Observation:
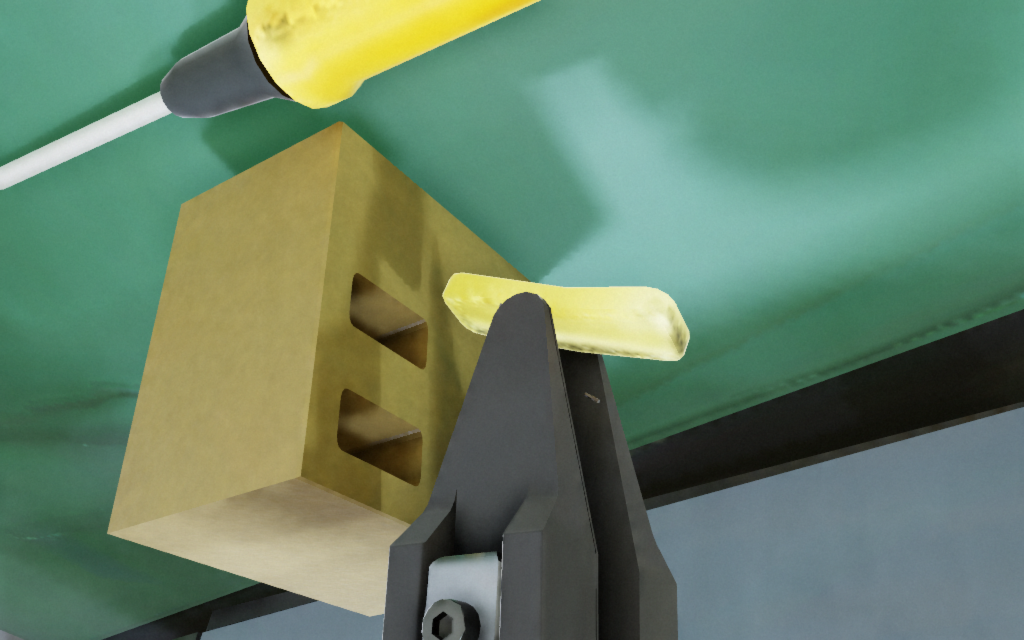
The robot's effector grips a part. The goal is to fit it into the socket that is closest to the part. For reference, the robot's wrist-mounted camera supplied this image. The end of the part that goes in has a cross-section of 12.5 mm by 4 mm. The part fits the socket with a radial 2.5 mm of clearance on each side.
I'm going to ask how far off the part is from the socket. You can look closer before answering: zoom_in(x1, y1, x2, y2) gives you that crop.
zoom_in(200, 50, 690, 540)
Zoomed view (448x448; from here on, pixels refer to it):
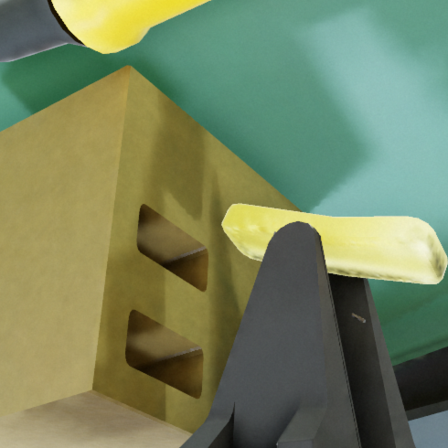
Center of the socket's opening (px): [174, 249]
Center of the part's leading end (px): [234, 231]
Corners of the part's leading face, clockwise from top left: [224, 202], [253, 238], [244, 259], [213, 223]
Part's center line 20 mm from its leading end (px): [343, 244]
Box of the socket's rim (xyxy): [135, 200, 208, 294]
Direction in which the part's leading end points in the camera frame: [-0.83, -0.11, 0.54]
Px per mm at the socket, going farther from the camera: 3.6
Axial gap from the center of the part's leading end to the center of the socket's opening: 10.4 mm
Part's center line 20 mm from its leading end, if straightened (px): [343, 190]
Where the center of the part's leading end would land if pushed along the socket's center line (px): [183, 250]
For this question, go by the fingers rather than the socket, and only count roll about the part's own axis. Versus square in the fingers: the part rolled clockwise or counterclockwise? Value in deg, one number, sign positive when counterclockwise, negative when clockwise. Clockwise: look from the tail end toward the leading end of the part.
-11
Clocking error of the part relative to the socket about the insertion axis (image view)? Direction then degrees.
CW 6 deg
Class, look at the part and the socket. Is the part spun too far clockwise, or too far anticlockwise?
clockwise
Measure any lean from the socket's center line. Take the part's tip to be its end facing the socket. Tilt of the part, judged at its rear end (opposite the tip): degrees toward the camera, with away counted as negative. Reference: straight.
9°
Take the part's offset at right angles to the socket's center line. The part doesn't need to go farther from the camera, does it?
No, it doesn't.
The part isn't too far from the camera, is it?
Yes, it is.
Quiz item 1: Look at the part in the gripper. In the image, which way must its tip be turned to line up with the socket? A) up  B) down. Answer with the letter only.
B
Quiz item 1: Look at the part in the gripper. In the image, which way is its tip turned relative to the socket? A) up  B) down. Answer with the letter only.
A
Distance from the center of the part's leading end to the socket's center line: 2.4 mm
